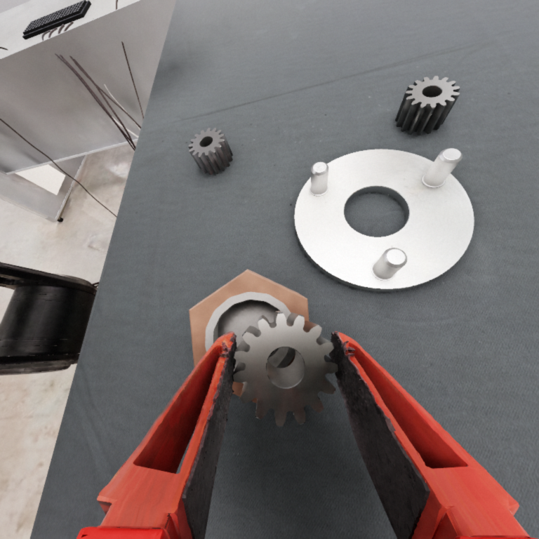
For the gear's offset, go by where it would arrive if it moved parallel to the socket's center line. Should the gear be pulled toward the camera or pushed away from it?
pulled

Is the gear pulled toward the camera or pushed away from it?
pushed

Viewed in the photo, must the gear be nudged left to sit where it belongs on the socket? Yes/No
Yes

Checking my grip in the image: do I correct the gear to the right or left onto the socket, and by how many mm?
Left, 13.5 mm

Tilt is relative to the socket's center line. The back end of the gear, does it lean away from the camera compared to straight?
No
